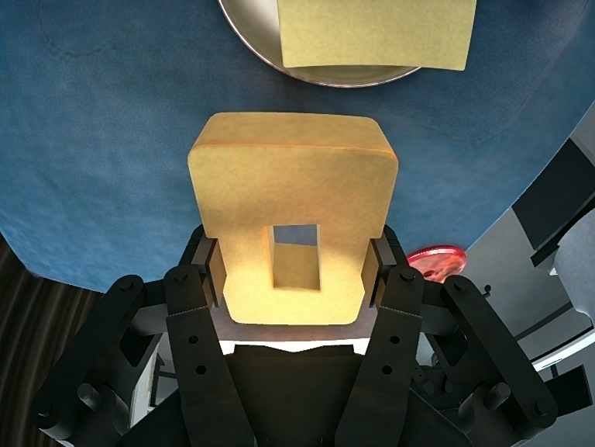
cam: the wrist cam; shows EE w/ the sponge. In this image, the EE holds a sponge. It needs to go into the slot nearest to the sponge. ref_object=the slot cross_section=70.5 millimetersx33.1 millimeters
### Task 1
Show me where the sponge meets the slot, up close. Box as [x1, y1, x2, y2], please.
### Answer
[130, 40, 460, 370]
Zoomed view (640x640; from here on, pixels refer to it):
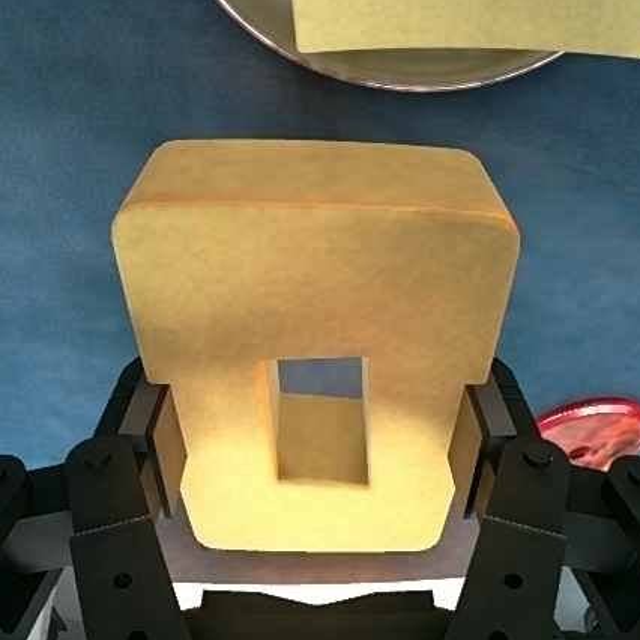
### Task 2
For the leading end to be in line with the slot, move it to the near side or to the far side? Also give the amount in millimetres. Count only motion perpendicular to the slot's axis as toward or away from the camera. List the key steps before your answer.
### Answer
Leading end at (315, 509), slot at (318, 501)
Gap along the axis ≈ 4.6 mm
Pushed straight in, it lands at (316, 515)
Its miss has a component of 14.2 px to the near side
Scale that way ≈ 2.99 px/mm
Offset = 14.2 / 2.99 = 4.7 mm
Final answer: 4.7 mm to the far side
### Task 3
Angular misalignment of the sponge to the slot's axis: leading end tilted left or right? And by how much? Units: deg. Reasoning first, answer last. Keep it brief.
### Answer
Leading end at (315, 509)
50 mm back along its center line: (321, 387)
If it were straight, that would be at (303, 411)
The difference has a component of 20.6 px right
At about 4.47 px/mm, that's 20.6 / 4.47 = 4.6 mm
Its back end leans asin(4.6 / 50) = 5° that way, so its leading end points left
Final answer: 5 deg left
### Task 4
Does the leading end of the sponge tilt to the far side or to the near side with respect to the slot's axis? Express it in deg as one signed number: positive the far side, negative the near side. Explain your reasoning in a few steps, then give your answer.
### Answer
If it were straight, the sponge would be seen about 25° from end-on
It's seen about 33° from end-on
Its back end leans 33 - 25 = 8° to the far side, so its leading end points to the near side
Final answer: -8
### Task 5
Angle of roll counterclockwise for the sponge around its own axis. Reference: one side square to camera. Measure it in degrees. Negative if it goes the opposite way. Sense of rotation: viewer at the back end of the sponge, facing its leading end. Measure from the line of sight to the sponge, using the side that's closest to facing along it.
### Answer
2
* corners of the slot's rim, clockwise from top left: (208, 455), (429, 450), (440, 546), (198, 551)
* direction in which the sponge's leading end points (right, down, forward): [-0.04, 0.74, 0.67]
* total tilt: 9 deg
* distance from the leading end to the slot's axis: 4.9 mm
